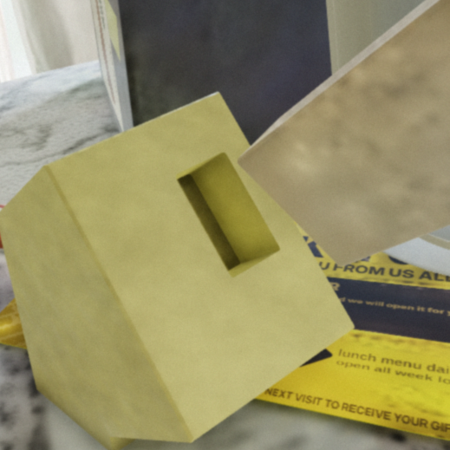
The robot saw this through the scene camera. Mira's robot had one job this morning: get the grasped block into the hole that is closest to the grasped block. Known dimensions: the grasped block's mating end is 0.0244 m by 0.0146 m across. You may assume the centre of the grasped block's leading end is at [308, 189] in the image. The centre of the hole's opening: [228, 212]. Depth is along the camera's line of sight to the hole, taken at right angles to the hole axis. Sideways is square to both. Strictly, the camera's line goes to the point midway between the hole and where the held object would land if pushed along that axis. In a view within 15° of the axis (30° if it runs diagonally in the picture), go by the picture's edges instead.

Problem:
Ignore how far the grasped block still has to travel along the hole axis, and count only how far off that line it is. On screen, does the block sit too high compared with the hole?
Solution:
No
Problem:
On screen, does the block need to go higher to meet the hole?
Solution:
Yes
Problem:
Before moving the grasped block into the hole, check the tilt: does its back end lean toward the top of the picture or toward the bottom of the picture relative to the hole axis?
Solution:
Up
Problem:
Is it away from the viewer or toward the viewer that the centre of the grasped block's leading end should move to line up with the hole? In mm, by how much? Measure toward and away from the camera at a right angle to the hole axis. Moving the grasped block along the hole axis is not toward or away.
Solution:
8.0 mm away
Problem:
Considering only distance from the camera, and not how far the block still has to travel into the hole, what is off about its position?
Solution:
It is too close to the camera
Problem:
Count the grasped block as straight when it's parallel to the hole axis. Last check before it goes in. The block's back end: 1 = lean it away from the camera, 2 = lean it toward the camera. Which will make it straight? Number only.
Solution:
1
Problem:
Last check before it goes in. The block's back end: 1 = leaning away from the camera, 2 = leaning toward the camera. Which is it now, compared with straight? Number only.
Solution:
2
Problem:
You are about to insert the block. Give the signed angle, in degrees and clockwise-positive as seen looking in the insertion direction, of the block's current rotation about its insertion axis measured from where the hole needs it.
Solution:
-14°
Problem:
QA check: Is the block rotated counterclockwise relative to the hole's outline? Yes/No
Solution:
Yes
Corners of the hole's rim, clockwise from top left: [174, 175], [224, 151], [281, 249], [232, 278]
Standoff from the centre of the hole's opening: 30.2 mm
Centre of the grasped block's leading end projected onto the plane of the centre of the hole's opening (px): [206, 235]
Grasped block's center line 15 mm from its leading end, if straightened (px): [381, 157]
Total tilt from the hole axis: 6 degrees
